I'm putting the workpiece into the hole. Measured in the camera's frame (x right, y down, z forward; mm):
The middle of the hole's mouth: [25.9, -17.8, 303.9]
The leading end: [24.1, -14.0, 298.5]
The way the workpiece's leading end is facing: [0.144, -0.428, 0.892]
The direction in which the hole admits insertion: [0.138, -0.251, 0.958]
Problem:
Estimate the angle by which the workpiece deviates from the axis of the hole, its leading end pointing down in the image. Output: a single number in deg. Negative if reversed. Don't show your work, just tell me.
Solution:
-11
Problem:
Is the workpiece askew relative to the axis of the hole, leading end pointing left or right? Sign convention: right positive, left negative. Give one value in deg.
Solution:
0
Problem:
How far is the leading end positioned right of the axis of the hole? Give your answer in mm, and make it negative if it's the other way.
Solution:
-0.9
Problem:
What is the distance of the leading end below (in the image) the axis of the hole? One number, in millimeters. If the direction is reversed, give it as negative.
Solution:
2.3
